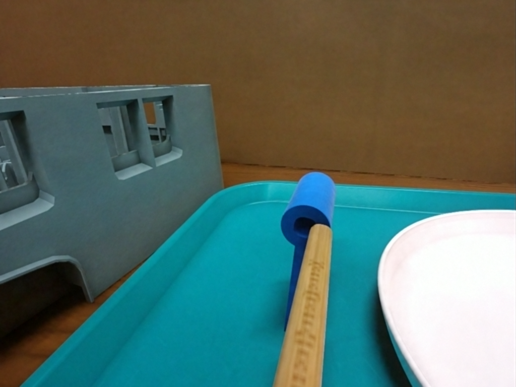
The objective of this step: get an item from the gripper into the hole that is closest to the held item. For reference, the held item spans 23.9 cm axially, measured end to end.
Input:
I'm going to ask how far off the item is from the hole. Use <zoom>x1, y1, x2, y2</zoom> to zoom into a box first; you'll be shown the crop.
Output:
<zoom>290, 190, 390, 290</zoom>
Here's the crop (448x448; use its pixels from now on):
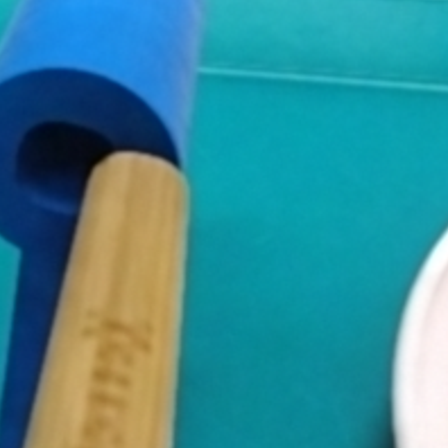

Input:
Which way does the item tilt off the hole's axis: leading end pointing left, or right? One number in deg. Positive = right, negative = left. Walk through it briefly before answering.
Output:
Leading end at x=137, y=191
10 mm back along its center line: x=126, y=262
If it were straight, that would be at x=123, y=266
The difference has a component of 2.1 px right
At about 15.82 px/mm, that's 2.1 / 15.82 = 0.1 mm
Its rear end leans asin(0.1 / 10) = 1° that way, so its leading end points left
=> -1

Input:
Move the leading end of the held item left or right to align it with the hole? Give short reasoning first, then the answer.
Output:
Leading end at x=137, y=191, hole at x=66, y=168
Gap along the axis ≈ 8.0 mm
Pushed straight in, it lands at x=147, y=141
Its miss has a component of 72.2 px right
Scale that way ≈ 13.04 px/mm
Offset = 72.2 / 13.04 = 5.5 mm
=> Left

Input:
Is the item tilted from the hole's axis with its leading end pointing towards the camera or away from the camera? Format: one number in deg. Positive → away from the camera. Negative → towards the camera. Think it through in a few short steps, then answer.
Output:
Leading end at x=137, y=191
10 mm back along its center line: x=126, y=262
If it were straight, that would be at x=123, y=266
The difference has a component of 4.2 px towards the camera
At about 12.98 px/mm, that's 4.2 / 12.98 = 0.3 mm
Its rear end leans asin(0.3 / 10) = 2° that way, so its leading end points away from the camera
=> 2

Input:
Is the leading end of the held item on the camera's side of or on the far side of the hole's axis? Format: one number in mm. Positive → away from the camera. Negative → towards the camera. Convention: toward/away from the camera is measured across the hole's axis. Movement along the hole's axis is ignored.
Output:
-4.1
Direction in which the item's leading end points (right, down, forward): [0.27, -0.34, 0.90]
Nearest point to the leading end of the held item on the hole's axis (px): x=50, y=219
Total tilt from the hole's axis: 2°
